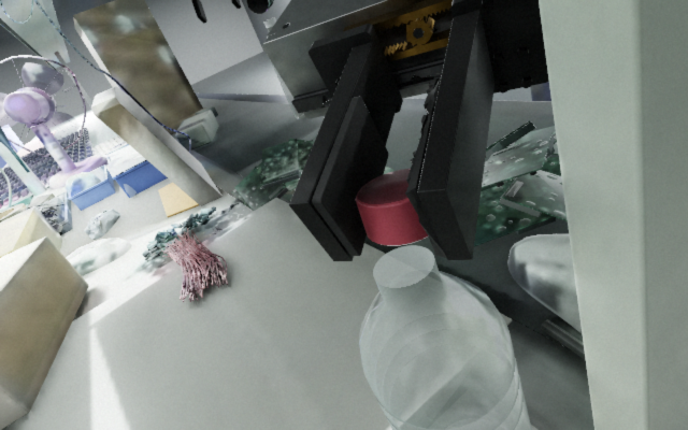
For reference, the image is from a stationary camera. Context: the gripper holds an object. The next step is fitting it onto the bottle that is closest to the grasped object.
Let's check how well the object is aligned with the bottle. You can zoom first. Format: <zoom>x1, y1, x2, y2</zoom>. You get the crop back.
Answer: <zoom>360, 130, 520, 290</zoom>
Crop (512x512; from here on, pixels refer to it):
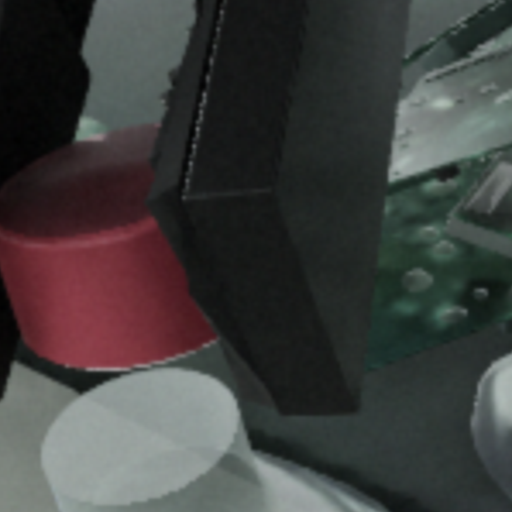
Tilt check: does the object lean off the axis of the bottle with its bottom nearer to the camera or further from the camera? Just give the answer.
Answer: nearer
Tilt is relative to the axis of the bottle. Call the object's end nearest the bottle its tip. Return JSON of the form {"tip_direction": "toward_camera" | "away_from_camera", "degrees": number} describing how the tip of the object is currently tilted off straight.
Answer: {"tip_direction": "toward_camera", "degrees": 4}
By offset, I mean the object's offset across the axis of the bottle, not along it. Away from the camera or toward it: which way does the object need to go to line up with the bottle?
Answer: away
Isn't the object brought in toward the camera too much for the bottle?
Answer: Yes
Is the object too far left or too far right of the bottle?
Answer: right
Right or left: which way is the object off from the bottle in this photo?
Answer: It's off to the right.
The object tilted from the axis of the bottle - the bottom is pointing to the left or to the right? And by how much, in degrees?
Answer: left, 3°
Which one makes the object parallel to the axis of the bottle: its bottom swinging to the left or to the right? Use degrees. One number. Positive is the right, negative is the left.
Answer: 3
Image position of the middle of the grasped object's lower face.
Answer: (146, 303)
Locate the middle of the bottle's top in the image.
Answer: (137, 432)
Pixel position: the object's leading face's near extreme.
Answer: (172, 366)
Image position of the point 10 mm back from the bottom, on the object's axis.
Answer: (121, 213)
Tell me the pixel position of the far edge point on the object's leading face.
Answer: (125, 251)
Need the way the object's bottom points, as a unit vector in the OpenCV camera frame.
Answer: [0.31, 0.86, 0.41]
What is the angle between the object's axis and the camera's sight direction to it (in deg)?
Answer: 62°
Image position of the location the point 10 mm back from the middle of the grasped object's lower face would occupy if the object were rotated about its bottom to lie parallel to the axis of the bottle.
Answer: (118, 218)
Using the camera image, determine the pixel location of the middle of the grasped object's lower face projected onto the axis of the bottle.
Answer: (88, 297)
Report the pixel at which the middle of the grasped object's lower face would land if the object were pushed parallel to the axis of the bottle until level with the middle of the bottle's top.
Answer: (194, 443)
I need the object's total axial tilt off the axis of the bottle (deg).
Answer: 5°
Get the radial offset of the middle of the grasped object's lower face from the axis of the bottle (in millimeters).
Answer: 7.0 mm
